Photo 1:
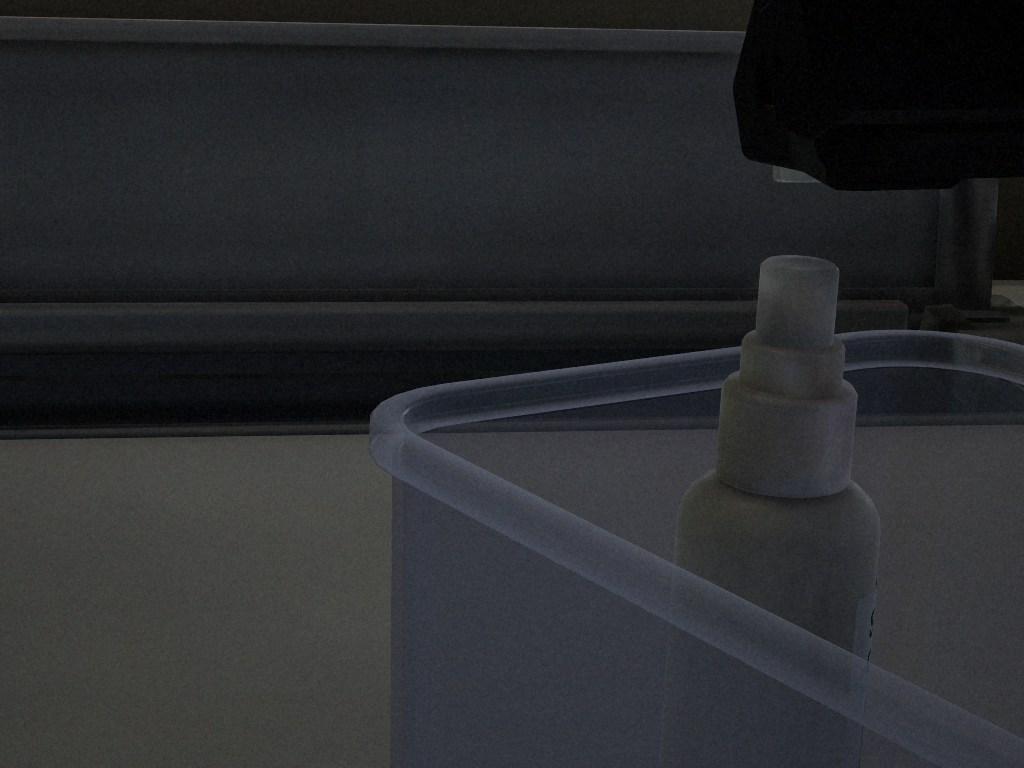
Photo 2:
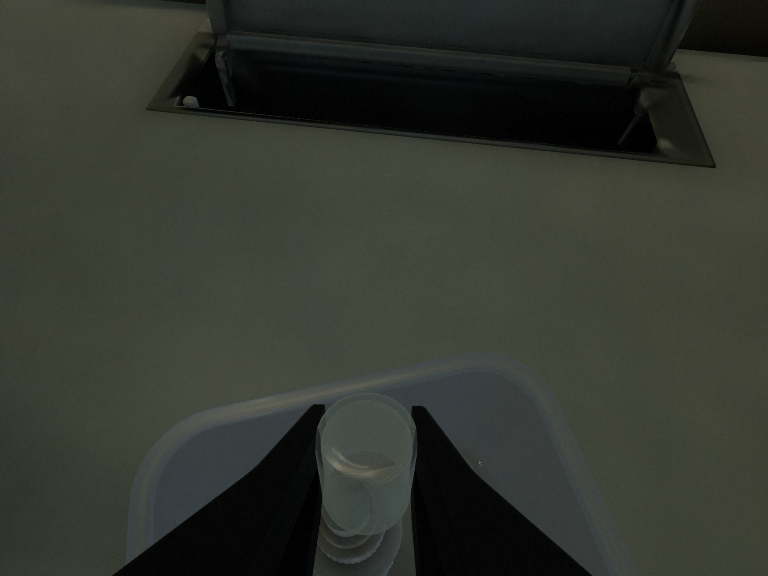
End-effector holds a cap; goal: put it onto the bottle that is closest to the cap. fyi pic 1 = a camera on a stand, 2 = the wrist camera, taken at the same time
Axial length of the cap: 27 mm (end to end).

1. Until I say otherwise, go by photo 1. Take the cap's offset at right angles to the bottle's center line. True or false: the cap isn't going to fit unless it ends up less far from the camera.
True
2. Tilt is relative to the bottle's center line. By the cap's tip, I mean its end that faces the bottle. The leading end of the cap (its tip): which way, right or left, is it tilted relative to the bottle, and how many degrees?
Right, 5°
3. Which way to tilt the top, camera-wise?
Toward the camera.
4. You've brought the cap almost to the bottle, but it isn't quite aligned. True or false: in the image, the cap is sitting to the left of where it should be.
False
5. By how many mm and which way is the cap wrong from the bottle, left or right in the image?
5 mm right
